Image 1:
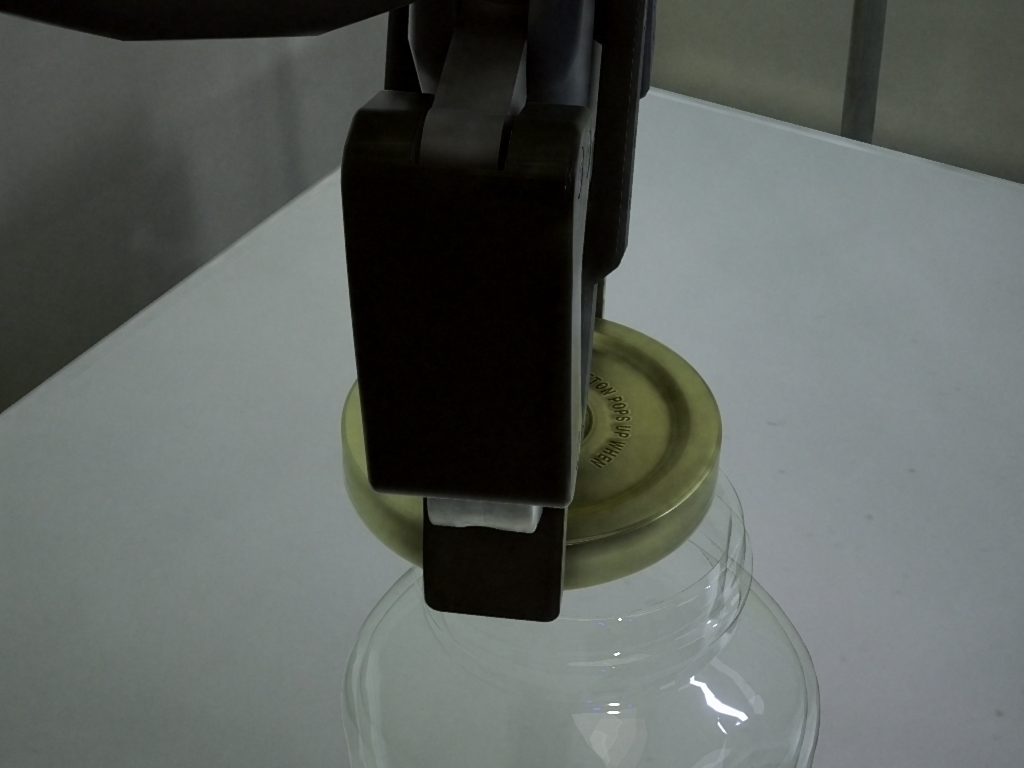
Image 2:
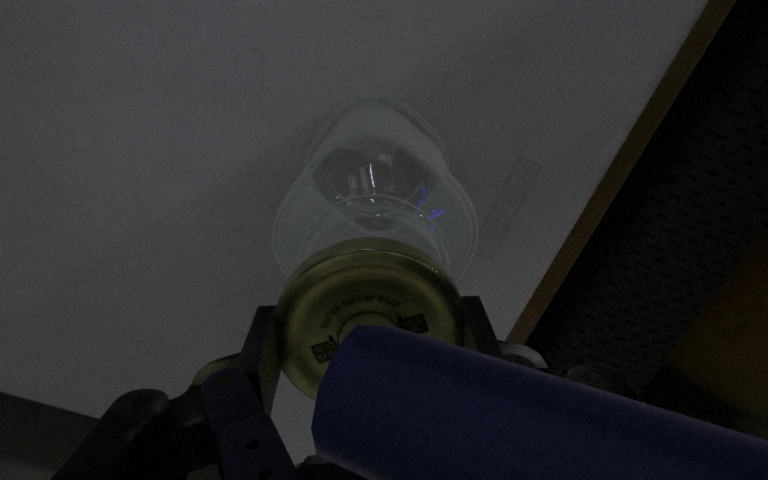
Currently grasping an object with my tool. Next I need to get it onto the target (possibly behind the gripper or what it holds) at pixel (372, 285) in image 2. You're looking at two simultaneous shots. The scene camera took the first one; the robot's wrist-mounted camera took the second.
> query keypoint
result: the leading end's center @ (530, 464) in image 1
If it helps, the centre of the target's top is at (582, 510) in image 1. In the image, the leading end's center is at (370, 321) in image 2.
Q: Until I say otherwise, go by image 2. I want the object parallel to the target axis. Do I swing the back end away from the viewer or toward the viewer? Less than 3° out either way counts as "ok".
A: ok
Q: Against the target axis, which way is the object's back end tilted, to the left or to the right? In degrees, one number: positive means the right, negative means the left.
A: 0.9
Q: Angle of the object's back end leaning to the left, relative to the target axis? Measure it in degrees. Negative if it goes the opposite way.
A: -0.9
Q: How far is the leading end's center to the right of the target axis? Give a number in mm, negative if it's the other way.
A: -0.5
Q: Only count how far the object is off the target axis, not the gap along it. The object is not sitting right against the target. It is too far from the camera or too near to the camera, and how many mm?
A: Too far from the camera, by 9.4 mm.
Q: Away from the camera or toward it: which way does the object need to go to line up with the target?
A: toward
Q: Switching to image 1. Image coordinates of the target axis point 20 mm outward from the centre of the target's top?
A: (584, 420)
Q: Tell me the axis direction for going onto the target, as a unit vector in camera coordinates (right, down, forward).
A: [0.01, 0.81, 0.59]
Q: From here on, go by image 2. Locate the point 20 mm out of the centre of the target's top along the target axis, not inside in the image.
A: (371, 316)
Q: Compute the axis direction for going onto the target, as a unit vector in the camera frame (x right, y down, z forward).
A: [-0.01, -0.41, 0.91]
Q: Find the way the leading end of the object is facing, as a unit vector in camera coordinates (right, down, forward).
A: [-0.03, -0.39, 0.92]
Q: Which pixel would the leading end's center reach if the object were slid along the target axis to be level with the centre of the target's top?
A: (370, 308)
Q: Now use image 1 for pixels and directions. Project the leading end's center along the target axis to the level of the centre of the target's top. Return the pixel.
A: (530, 502)
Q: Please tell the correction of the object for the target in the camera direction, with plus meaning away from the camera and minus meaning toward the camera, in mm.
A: -2.1 mm
